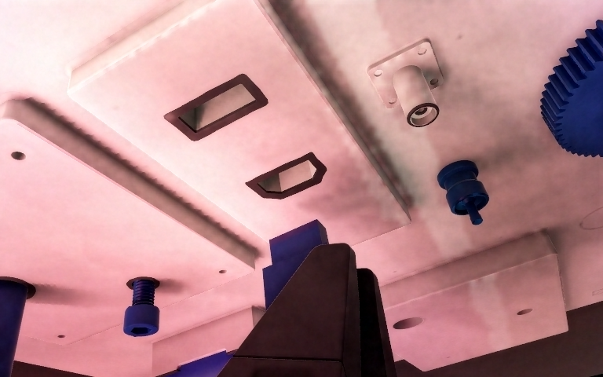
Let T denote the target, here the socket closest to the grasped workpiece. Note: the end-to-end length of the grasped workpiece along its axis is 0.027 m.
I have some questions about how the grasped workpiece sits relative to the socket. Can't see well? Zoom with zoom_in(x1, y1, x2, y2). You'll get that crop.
zoom_in(220, 110, 400, 290)
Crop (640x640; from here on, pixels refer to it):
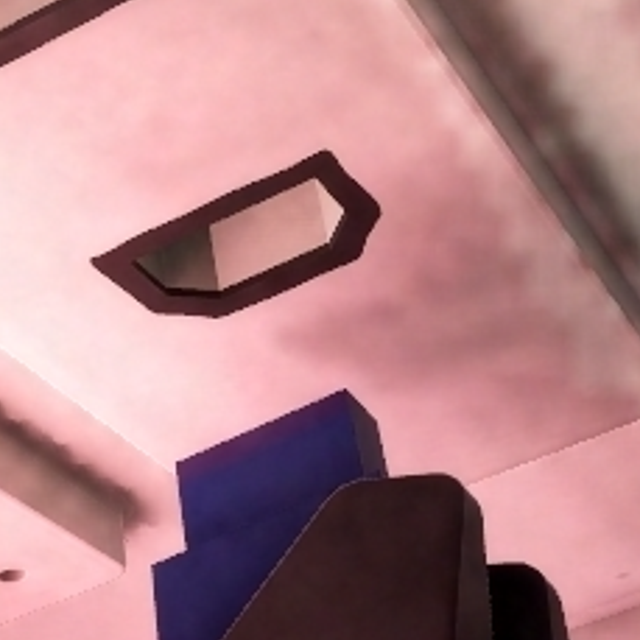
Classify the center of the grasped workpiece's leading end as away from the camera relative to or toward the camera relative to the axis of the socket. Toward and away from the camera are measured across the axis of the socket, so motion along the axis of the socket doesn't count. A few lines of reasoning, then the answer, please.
Leading end at x=281, y=447, socket at x=248, y=248
Gap along the axis ≈ 15.6 mm
Pushed straight in, it lands at x=256, y=302
Its miss has a component of 54.2 px away from the camera
Scale that way ≈ 6.55 px/mm
Offset = 54.2 / 6.55 = 8.3 mm
So: Away
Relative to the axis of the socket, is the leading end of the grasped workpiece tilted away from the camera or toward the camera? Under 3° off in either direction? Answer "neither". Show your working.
If it were straight, the grasped workpiece would be seen about 60° from end-on
It's seen about 55° from end-on
Its rear end leans 60 - 55 = 5° toward the camera, so its leading end points away from the camera
So: Away
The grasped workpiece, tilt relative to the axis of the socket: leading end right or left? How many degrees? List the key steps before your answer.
Leading end at x=281, y=447
10 mm back along its center line: x=296, y=545
If it were straight, that would be at x=299, y=550
The difference has a component of 2.0 px left
At about 12.08 px/mm, that's 2.0 / 12.08 = 0.2 mm
Its rear end leans asin(0.2 / 10) = 1° that way, so its leading end points right
So: Right, 1°
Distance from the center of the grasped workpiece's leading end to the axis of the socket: 8.3 mm
